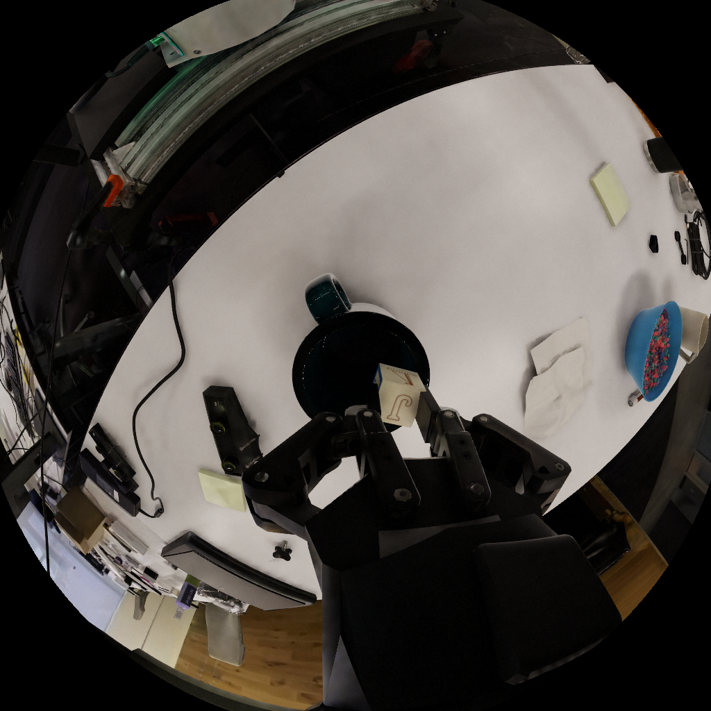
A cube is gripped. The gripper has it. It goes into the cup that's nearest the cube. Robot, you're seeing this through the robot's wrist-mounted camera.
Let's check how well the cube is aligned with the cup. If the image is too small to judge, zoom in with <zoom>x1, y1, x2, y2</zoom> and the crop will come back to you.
<zoom>290, 240, 630, 580</zoom>
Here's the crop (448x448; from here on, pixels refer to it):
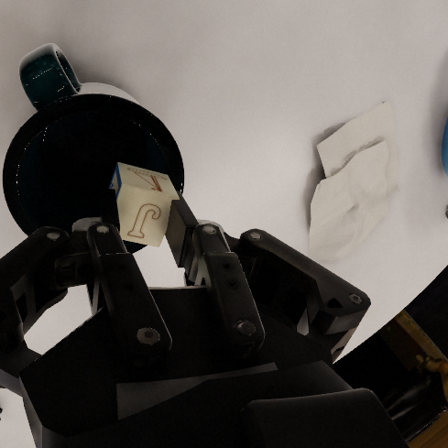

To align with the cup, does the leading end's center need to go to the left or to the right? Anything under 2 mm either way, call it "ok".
Left

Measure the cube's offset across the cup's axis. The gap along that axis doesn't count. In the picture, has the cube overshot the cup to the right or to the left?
It has overshot to the right.

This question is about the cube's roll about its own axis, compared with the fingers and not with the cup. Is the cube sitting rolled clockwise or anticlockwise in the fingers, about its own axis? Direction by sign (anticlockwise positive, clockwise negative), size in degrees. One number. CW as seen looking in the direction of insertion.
-13

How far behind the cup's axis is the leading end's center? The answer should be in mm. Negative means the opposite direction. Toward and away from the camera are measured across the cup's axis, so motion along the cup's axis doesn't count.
6.1

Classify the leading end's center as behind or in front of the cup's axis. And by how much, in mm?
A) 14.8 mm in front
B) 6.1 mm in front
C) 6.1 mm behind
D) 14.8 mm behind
C

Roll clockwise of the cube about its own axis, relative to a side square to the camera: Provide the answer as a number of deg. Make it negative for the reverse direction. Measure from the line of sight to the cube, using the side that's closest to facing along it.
31

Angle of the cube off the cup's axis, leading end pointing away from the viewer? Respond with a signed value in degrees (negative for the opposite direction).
-1

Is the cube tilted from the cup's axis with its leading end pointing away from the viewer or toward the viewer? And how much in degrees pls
Toward, 1 deg
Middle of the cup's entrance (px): [93, 187]
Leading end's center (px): [134, 191]
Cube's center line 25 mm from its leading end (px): [140, 213]
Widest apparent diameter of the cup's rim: 152 px
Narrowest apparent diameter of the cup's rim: 138 px
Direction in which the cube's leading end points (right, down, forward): [0.02, -0.32, 0.95]
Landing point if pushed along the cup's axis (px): [134, 191]
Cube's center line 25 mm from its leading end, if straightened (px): [140, 212]
